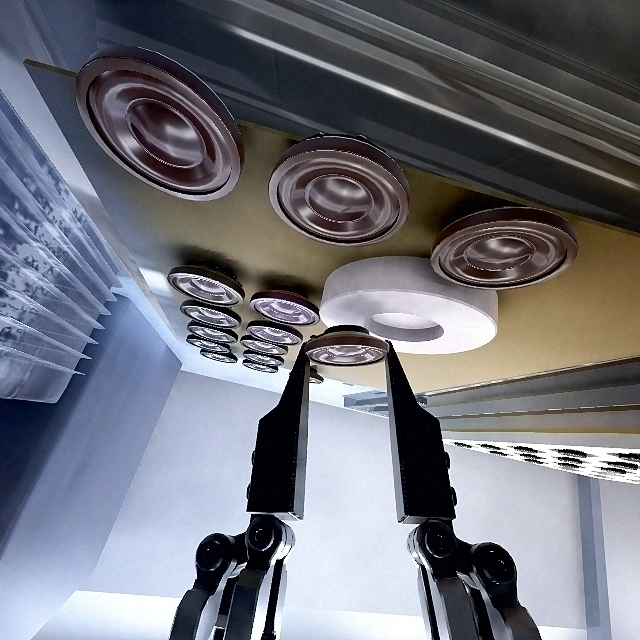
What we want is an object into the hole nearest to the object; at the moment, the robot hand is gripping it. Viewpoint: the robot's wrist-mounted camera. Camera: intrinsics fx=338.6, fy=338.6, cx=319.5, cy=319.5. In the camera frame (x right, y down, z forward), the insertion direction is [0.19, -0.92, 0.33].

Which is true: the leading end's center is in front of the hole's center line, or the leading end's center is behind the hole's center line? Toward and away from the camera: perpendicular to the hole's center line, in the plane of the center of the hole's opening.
In front

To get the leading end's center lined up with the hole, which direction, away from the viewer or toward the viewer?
Away

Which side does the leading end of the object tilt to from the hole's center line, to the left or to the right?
Left

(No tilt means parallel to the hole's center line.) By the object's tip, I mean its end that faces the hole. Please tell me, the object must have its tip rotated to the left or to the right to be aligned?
To the right.

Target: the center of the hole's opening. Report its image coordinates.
(401, 328)

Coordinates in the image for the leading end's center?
(346, 331)

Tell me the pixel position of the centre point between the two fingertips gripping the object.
(346, 342)

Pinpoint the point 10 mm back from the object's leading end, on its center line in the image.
(346, 356)

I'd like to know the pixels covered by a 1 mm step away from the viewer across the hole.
0.9

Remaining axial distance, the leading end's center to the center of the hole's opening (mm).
7 mm

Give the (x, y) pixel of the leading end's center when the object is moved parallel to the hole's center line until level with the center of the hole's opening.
(349, 314)
